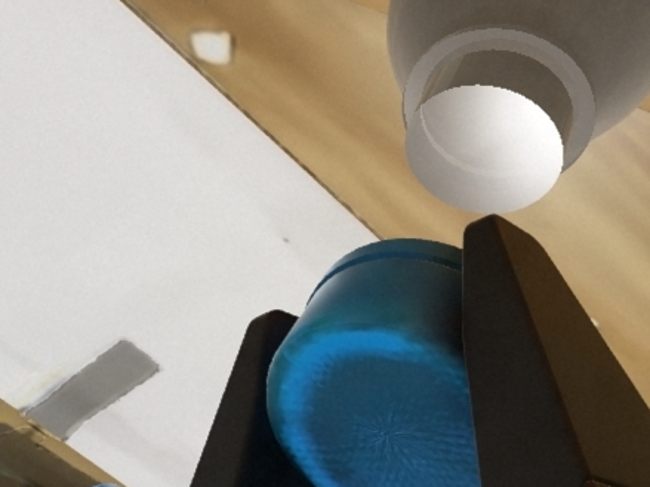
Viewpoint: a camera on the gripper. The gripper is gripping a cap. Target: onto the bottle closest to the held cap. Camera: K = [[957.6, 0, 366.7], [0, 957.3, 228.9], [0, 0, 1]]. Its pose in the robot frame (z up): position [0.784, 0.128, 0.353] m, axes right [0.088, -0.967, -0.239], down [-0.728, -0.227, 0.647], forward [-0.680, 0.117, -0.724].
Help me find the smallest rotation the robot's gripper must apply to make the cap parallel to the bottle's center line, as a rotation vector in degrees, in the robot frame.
[7, -9, 0]

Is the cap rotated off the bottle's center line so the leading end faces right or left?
right

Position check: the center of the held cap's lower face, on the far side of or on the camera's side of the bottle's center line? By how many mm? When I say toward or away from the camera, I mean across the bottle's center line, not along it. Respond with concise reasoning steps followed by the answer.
Leading end at [429, 348], bottle at [482, 152]
Gap along the axis ≈ 47.5 mm
Pushed straight on, it lands at [486, 130]
Its miss has a component of 22.4 px towards the camera
Scale that way ≈ 4.97 px/mm
Offset = 22.4 / 4.97 = 4.5 mm
Answer: camera's side, 4.5 mm

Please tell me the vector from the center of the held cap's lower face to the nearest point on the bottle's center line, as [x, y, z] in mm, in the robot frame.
[-4.5, -0.2, 0.0]

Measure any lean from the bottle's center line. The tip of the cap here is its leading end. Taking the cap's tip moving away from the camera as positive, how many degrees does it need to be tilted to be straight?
-9°

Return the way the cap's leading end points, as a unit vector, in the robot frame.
[-0.16, -0.11, -0.98]
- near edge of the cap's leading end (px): [458, 246]
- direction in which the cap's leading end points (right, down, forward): [0.33, -0.49, 0.81]
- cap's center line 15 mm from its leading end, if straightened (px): [403, 445]
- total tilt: 11 degrees
